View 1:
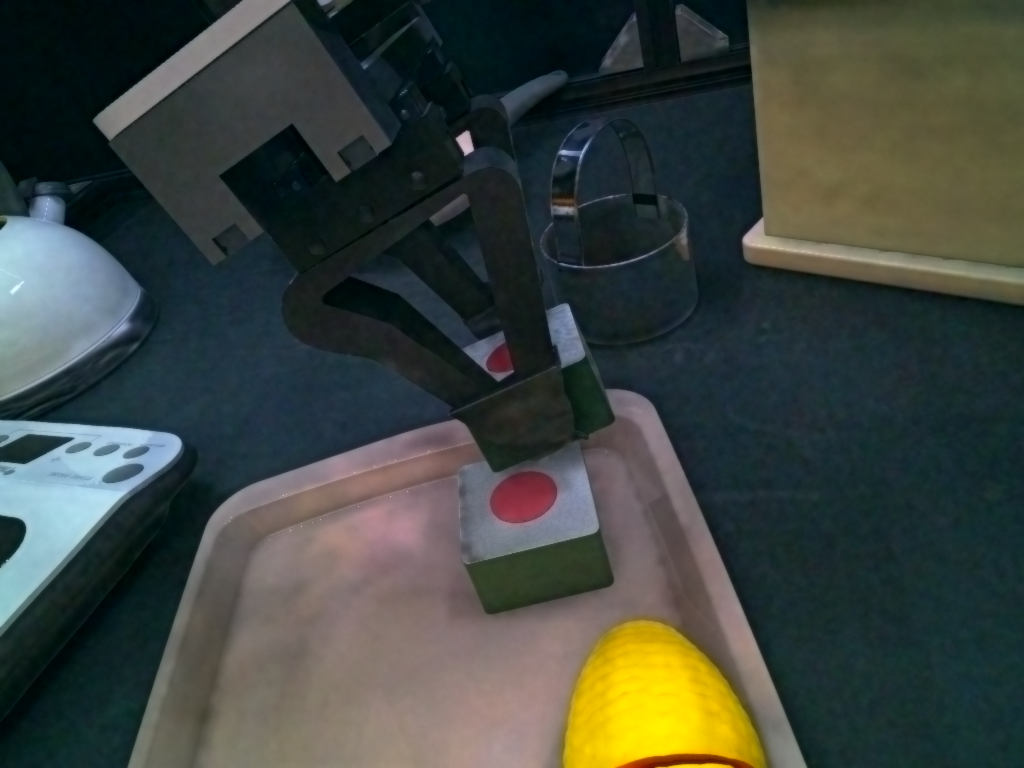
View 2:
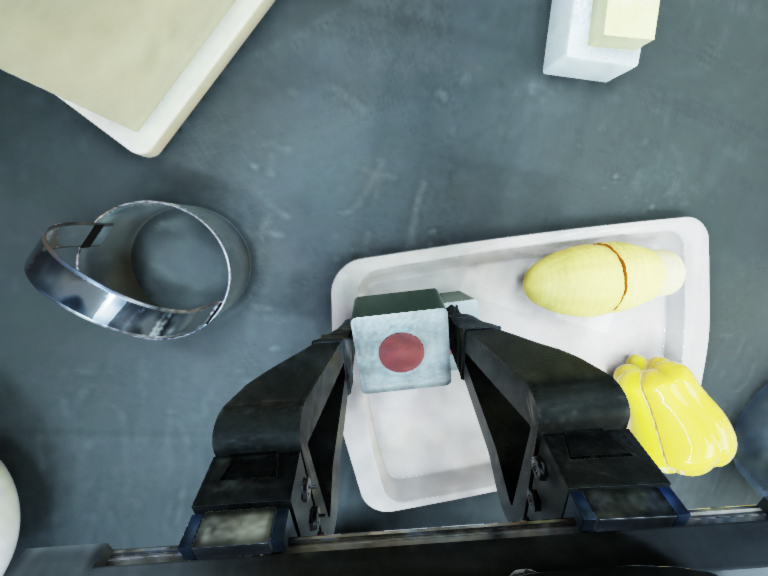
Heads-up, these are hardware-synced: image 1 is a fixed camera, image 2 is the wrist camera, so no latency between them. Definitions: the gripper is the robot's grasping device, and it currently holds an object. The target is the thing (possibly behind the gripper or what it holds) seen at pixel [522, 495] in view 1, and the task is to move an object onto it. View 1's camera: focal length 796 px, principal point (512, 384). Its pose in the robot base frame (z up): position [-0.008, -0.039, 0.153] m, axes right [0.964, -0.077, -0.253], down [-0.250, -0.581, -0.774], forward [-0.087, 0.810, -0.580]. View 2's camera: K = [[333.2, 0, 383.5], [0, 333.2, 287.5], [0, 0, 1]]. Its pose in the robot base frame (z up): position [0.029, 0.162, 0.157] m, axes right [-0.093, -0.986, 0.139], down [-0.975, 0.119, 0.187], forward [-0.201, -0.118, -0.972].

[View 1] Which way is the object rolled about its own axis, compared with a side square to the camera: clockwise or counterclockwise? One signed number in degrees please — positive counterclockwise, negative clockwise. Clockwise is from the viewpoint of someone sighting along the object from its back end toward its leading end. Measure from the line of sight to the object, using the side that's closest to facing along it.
-8
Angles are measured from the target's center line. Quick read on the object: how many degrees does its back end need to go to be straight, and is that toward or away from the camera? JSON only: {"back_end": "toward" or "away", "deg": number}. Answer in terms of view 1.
{"back_end": "toward", "deg": 9}
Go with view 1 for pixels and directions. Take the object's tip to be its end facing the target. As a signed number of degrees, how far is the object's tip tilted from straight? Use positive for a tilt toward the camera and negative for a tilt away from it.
+9°
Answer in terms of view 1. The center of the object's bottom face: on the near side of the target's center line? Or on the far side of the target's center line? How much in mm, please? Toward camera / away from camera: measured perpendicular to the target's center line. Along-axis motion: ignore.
22 mm to the far side
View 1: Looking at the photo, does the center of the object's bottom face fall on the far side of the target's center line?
yes
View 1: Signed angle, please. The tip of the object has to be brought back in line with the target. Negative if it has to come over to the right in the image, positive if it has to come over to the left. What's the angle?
9°
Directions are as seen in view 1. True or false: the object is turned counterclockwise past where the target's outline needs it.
True
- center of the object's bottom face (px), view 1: (547, 415)
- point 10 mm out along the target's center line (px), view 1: (513, 468)
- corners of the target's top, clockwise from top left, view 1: (456, 465), (578, 434), (600, 530), (459, 564)
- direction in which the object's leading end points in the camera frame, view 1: [0.42, 0.79, 0.44]
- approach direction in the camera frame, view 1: [0.25, 0.77, 0.58]
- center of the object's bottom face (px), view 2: (399, 327)
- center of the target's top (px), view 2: (444, 338)
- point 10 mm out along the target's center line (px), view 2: (451, 346)
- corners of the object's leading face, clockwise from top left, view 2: (353, 296), (437, 287), (442, 356), (364, 364)
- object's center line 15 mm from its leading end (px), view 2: (401, 344)
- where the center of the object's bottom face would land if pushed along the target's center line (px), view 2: (397, 323)
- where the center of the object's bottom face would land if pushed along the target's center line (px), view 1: (552, 431)
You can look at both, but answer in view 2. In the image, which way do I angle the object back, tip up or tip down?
Tip down
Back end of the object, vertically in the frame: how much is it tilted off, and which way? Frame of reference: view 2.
10°, down
